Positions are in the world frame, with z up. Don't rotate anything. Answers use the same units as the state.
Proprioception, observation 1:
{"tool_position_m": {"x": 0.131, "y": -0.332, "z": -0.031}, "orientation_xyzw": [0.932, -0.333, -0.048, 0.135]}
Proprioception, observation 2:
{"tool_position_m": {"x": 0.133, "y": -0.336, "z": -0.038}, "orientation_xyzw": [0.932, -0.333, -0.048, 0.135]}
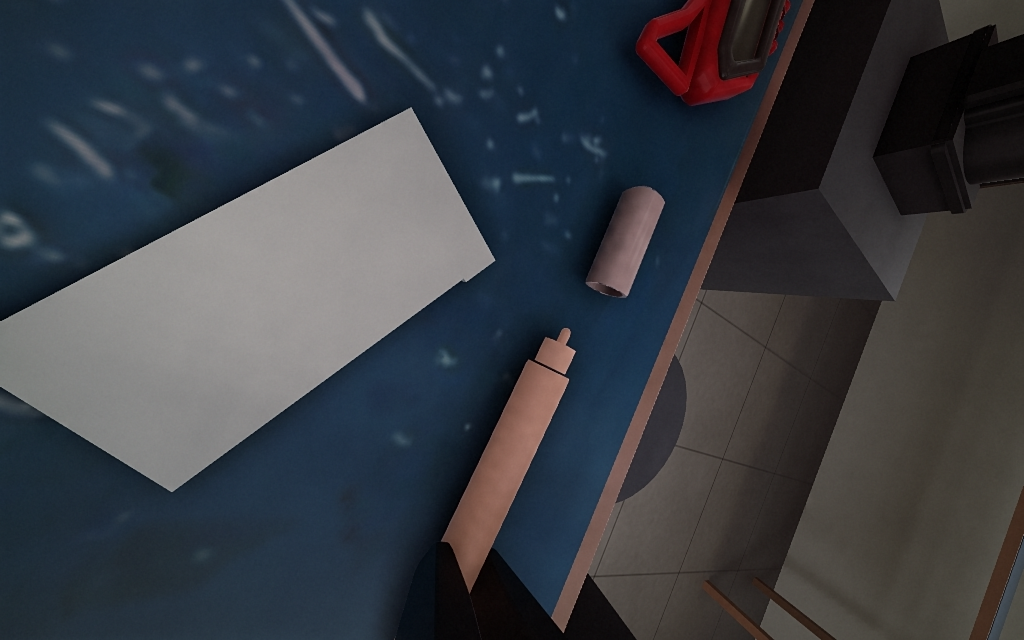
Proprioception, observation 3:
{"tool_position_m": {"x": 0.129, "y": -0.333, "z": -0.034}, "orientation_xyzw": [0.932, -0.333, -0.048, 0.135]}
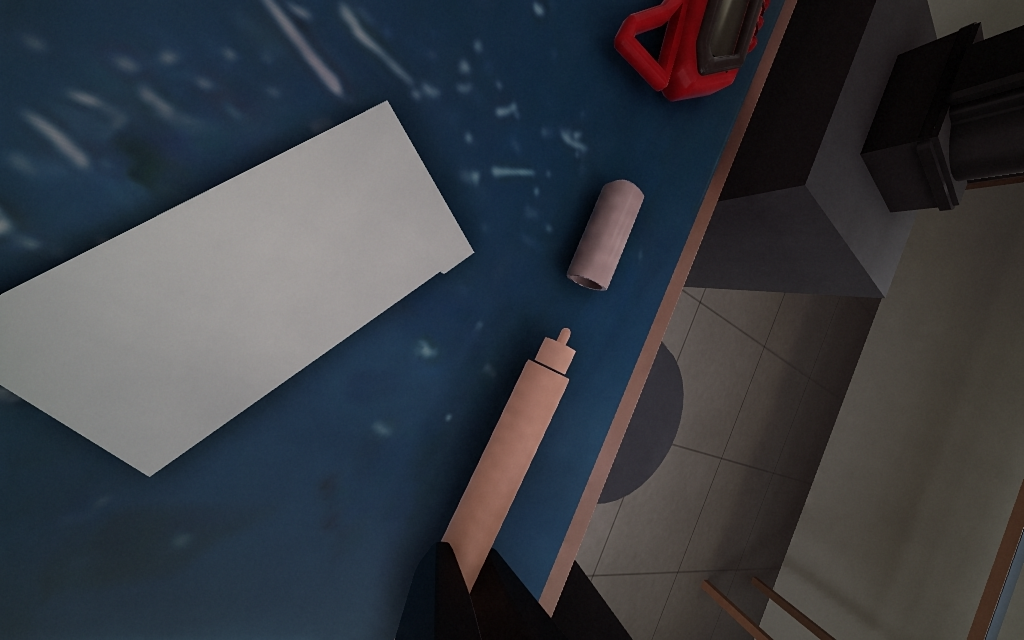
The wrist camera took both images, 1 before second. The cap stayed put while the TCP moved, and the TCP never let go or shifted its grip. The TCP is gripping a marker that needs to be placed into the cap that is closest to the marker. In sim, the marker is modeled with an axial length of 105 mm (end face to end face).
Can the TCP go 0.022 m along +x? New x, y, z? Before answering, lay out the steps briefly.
Now at {"x": 0.129, "y": -0.333, "z": -0.034}
Move by {"x": 0.022, "y": 0.000, "z": 0.000}
x: 0.129 + 0.022 = 0.151
y: -0.333 + 0.000 = -0.333
z: -0.034 + 0.000 = -0.034
=> {"x": 0.151, "y": -0.333, "z": -0.034}
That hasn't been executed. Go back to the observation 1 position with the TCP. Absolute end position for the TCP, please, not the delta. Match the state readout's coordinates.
{"x": 0.131, "y": -0.332, "z": -0.031}
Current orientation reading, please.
[0.932, -0.333, -0.048, 0.135]
